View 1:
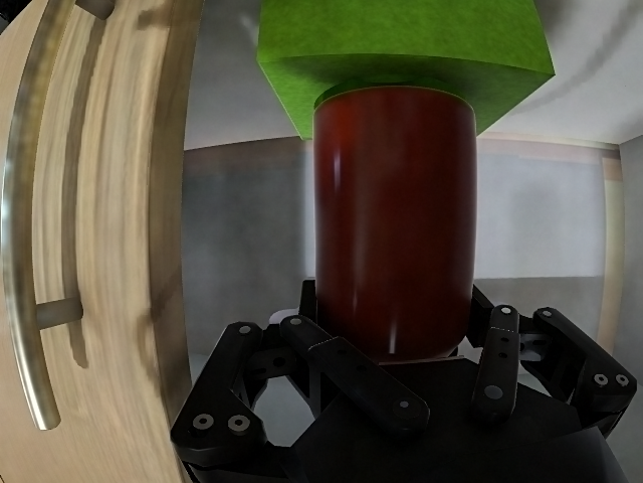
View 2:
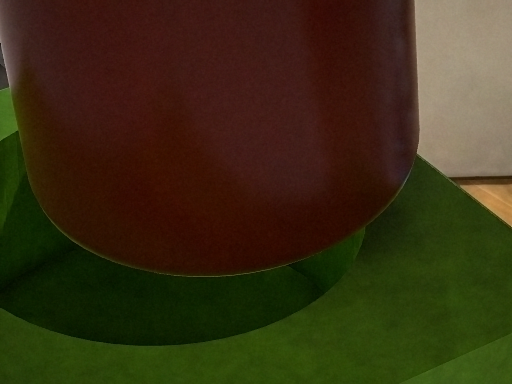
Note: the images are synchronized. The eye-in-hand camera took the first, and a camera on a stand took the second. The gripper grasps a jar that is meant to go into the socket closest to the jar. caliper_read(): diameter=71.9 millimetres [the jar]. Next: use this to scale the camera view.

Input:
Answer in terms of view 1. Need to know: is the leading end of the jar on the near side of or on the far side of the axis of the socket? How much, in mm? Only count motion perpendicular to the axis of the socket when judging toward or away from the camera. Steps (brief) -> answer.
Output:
View 1: leading end at (393, 108), socket at (391, 109)
View 2: leading end at (224, 158), socket at (156, 211)
Let g be the gap along the axis, d the offset away from view 1's camera, and s the offset to the right in view 1
s ≈ 1.3 mm
In view 1 it looks -0.5 mm out along the axis: 0.93 g + 0.37 d = -0.5
In view 2 it looks 12.7 mm across the axis (right is positive): -0.78 d + 0.62 s = 12.7
Solving: g = 5.5 mm, d = -15.2 mm
Answer: Near side, 15.2 mm
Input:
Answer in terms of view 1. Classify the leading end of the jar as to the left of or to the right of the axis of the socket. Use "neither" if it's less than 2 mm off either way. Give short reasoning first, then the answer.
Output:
Leading end at (393, 108), socket at (391, 109)
Gap along the axis ≈ 5.6 mm
Pushed straight in, it lands at (392, 97)
Its miss has a component of 2.7 px right
Scale that way ≈ 2.1 px/mm
Offset = 2.7 / 2.1 = 1.3 mm
Answer: neither
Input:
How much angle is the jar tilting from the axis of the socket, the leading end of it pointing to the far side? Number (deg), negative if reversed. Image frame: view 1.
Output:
-7
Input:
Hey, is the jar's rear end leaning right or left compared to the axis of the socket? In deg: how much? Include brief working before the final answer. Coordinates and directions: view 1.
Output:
Leading end at (393, 108)
50 mm back along its center line: (395, 219)
If it were straight, that would be at (397, 220)
The difference has a component of 1.9 px left
At about 2.29 px/mm, that's 1.9 / 2.29 = 0.8 mm
Its rear end leans asin(0.8 / 50) = 1° that way, so its leading end points right
Answer: Left, 1°
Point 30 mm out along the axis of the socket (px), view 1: (393, 167)
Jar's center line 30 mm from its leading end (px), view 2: (208, 23)
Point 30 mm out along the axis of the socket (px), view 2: (154, 70)
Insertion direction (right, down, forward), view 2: [-0.01, 0.82, 0.58]
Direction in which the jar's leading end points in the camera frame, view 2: [0.08, 0.77, 0.63]
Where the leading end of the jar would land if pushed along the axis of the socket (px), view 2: (224, 183)
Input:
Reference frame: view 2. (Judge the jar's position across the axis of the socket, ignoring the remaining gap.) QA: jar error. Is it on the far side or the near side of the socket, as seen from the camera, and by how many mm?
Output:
Far side, 8.7 mm
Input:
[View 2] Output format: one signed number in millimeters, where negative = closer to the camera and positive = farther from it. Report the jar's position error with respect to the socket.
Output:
8.7
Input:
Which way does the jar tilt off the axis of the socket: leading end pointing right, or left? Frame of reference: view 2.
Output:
Right
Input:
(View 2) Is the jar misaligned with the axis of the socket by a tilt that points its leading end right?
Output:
Yes
